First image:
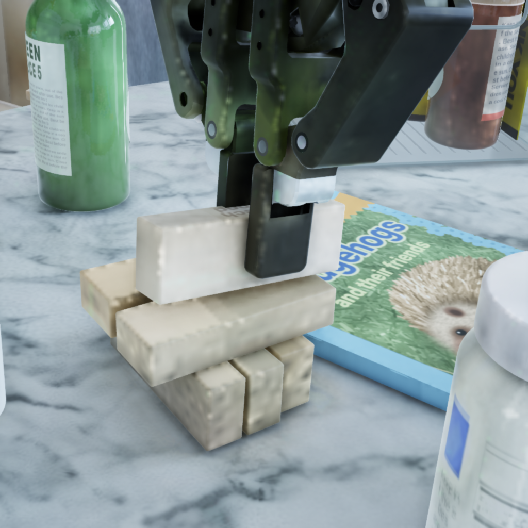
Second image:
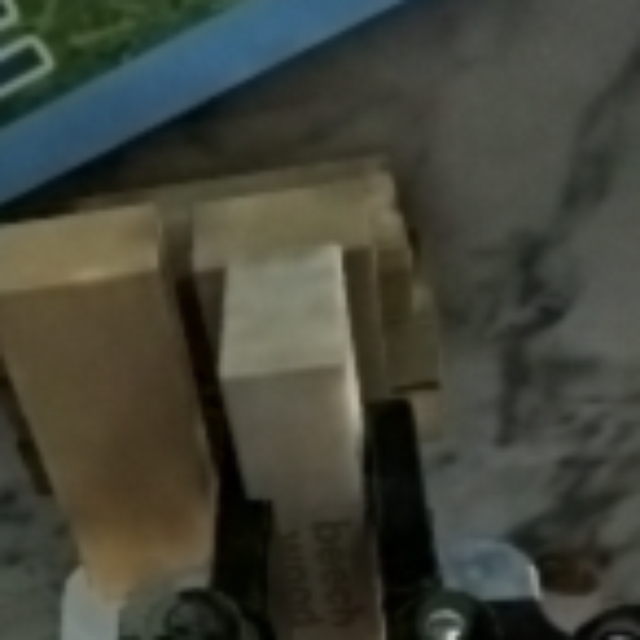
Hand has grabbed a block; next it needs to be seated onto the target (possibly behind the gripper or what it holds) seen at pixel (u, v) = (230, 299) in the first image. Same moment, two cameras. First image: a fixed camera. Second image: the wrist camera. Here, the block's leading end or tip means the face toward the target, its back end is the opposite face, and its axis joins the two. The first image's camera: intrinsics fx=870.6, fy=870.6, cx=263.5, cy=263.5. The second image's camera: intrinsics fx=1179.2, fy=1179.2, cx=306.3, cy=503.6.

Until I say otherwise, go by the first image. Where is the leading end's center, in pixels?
[242, 279]

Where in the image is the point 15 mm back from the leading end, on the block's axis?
[245, 238]

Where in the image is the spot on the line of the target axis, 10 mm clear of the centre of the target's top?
[230, 273]

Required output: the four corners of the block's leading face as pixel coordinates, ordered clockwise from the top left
[134, 289], [312, 257], [338, 270], [158, 306]

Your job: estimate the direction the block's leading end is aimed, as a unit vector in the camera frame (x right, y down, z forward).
[-0.08, 0.94, 0.34]

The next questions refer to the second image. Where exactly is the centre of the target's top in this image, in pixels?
[313, 442]

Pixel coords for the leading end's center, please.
[317, 454]

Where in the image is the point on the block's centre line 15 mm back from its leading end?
[317, 524]

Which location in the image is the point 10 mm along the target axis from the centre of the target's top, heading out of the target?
[320, 489]

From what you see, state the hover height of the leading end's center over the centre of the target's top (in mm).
7

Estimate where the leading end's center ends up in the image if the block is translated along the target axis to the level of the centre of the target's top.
[312, 422]

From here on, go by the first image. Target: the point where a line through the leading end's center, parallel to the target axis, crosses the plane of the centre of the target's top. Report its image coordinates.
[241, 296]

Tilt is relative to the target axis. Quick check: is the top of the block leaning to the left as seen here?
No.

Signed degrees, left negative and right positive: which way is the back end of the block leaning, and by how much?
+1.8°

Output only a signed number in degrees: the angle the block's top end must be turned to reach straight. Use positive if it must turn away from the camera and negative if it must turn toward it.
-7.7

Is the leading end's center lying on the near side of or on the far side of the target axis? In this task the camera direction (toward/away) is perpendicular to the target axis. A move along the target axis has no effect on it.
Far side

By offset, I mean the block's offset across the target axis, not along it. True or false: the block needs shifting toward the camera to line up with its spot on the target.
True

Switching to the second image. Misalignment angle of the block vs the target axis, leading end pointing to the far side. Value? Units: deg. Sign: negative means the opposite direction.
5.8

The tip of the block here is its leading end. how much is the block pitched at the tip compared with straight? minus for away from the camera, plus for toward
-5.8°
